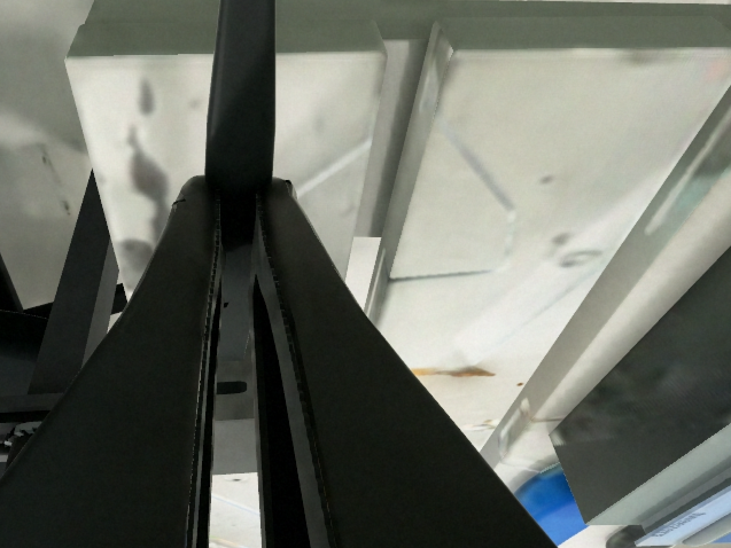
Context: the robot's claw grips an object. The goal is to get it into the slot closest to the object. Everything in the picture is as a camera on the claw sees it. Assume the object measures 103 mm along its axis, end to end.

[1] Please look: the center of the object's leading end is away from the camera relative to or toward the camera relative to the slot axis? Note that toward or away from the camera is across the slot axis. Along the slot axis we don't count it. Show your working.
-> Leading end at (228, 357), slot at (226, 387)
Gap along the axis ≈ 7.4 mm
Pushed straight in, it lands at (232, 375)
Its miss has a component of 11.4 px away from the camera
Scale that way ≈ 3.45 px/mm
Offset = 11.4 / 3.45 = 3.3 mm
=> away
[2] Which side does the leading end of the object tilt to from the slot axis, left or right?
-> left
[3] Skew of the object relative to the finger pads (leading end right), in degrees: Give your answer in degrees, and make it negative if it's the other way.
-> 0
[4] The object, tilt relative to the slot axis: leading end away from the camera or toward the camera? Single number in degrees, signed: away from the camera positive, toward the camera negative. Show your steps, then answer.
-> If it were straight, the object would be seen about 37° from end-on
It's seen about 27° from end-on
Its tail end leans 37 - 27 = 10° toward the camera, so its leading end points away from the camera
=> 10
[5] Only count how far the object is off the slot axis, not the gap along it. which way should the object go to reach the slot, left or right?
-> left
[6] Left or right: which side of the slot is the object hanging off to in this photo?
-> right
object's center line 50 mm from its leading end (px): (234, 210)
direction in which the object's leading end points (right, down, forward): [-0.06, 0.51, 0.86]
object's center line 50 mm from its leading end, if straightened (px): (193, 175)
